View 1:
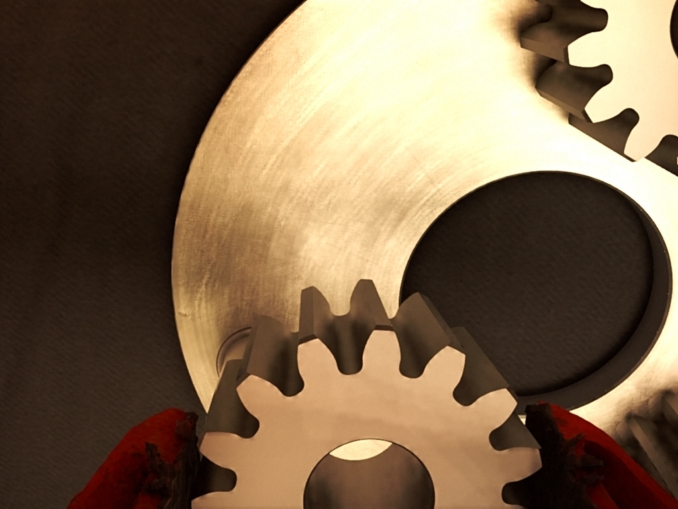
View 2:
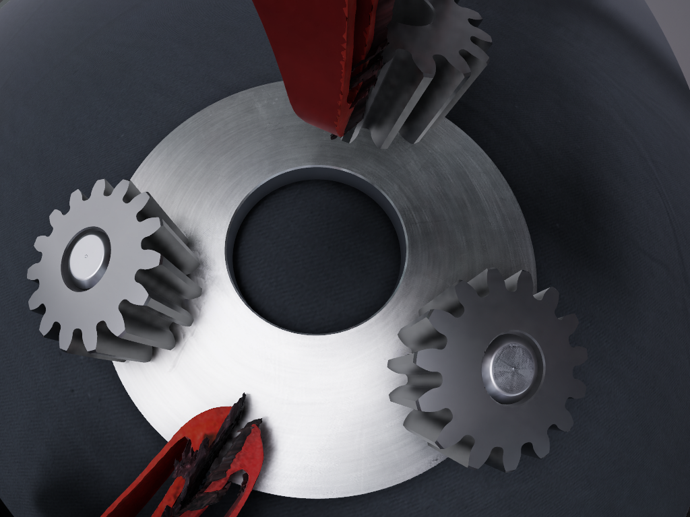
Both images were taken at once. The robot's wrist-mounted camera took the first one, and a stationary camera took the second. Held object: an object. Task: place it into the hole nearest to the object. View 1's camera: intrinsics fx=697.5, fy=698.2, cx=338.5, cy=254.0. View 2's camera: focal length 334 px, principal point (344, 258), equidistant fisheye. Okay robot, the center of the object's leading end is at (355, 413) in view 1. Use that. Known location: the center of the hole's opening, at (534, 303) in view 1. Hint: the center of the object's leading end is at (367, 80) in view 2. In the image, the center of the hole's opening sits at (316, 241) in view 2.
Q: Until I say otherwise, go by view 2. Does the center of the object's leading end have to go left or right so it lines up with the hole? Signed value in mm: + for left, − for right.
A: +9.3
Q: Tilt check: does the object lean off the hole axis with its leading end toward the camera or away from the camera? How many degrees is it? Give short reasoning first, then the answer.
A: Leading end at (367, 80)
20 mm back along its center line: (391, 22)
If it were straight, that would be at (377, 13)
The difference has a component of 5.0 px toward the camera
At about 2.04 px/mm, that's 5.0 / 2.04 = 2.5 mm
Its tail end leans asin(2.5 / 20) = 7° that way, so its leading end points away from the camera
Final answer: 7° away
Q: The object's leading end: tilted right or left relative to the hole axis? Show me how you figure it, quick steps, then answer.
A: Leading end at (367, 80)
20 mm back along its center line: (391, 22)
If it were straight, that would be at (377, 13)
The difference has a component of 14.1 px right
At about 4.73 px/mm, that's 14.1 / 4.73 = 3.0 mm
Its tail end leans asin(3.0 / 20) = 9° that way, so its leading end points left
Final answer: left
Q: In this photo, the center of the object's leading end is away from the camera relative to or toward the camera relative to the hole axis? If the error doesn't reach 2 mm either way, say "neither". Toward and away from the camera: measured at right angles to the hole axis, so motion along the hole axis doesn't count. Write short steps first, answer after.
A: View 2: leading end at (367, 80), hole at (316, 241)
View 1: leading end at (355, 413), hole at (534, 303)
Let g be the gap along the axis, d the offset away from view 2's camera, and s the offset to the right in view 2
s ≈ 9.3 mm
In view 2 it looks 40.8 mm out along the axis: 0.39 g + 0.91 d - 0.12 s = 40.8
In view 1 it looks 1.5 mm out along the axis: 0.48 g - 0.13 d - 0.87 s = 1.5
Solving: g = 29.1 mm, d = 33.6 mm
Final answer: away
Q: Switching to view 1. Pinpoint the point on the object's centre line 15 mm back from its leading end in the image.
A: (362, 458)
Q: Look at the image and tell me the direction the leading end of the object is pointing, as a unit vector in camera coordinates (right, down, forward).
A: [-0.04, -0.18, 0.98]
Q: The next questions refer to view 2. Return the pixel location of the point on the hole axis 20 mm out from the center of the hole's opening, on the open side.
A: (315, 205)
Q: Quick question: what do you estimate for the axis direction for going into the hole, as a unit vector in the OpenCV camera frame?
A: [-0.07, 0.35, 0.94]
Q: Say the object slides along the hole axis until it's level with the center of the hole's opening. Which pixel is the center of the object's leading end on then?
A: (356, 148)
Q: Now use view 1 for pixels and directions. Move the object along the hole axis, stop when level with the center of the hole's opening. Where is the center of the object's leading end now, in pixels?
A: (353, 327)
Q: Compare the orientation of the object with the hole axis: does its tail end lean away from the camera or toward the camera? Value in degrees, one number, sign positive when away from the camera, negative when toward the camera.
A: -9
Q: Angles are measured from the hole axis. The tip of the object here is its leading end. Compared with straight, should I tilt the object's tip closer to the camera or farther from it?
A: Closer to the camera.
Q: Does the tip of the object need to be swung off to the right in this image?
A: Yes.
